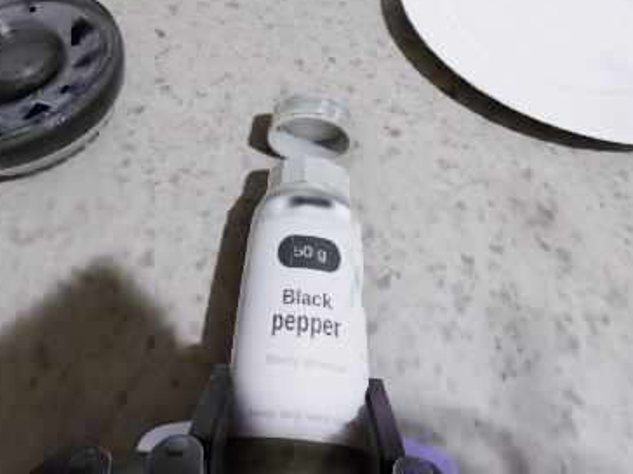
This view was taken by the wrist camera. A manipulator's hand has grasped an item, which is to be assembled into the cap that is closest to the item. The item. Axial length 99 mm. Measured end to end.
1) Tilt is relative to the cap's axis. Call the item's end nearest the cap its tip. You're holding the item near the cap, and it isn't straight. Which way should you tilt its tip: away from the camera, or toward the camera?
toward
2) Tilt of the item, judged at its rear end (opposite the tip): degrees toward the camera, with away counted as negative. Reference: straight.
4°
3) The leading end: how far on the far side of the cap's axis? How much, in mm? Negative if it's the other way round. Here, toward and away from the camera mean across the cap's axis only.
0.2
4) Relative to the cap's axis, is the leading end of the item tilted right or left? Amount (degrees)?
1° left
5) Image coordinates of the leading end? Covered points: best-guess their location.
[308, 180]
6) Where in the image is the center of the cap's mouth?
[310, 141]
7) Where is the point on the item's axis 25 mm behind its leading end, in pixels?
[305, 234]
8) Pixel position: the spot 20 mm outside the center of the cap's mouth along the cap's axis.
[307, 178]
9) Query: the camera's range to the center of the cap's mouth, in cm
20.5 cm
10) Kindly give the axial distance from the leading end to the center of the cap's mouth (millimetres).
20.8
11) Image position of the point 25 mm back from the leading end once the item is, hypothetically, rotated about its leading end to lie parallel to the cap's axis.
[305, 235]
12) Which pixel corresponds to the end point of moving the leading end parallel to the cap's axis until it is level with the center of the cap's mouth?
[310, 141]
